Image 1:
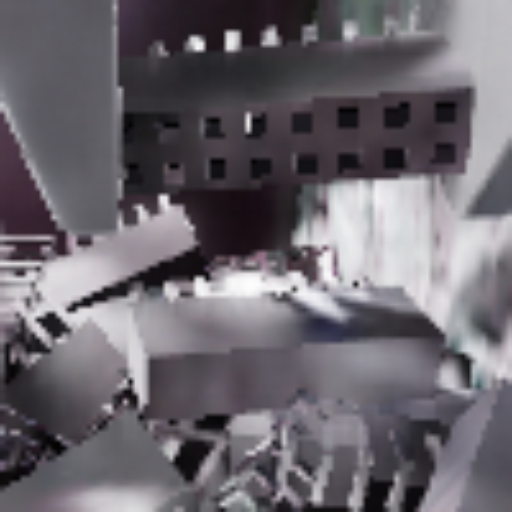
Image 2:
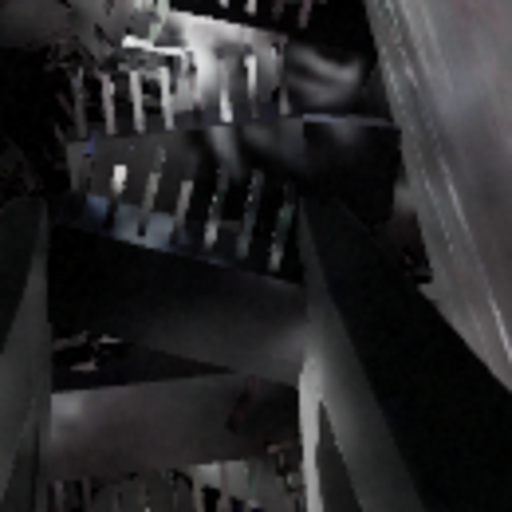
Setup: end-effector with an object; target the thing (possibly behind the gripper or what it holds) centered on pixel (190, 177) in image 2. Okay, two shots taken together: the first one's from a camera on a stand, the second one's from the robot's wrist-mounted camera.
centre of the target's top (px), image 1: (282, 318)
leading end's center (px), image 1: (288, 132)
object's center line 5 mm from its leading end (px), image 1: (284, 53)
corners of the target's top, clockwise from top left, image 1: (126, 301), (400, 283), (447, 335), (145, 357)
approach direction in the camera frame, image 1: [0.00, 0.84, 0.54]
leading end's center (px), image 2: (191, 237)
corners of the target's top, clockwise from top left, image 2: (65, 142), (303, 115), (313, 211), (77, 238)
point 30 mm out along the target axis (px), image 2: (210, 346)
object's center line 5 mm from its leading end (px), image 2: (184, 274)
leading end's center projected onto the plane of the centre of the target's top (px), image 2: (184, 176)
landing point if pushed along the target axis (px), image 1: (274, 317)

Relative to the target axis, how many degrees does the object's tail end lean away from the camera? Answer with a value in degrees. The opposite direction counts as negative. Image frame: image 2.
7

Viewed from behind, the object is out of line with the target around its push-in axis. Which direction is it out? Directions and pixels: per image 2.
Clockwise

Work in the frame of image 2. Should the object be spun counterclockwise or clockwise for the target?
Counterclockwise

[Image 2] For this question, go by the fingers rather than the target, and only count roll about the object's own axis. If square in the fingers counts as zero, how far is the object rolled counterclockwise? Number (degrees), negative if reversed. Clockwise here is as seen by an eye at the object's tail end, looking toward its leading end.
-12

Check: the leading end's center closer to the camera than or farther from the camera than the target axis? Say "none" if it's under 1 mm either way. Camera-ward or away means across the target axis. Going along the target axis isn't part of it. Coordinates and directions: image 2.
none

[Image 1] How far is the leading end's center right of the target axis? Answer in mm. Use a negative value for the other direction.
-0.5
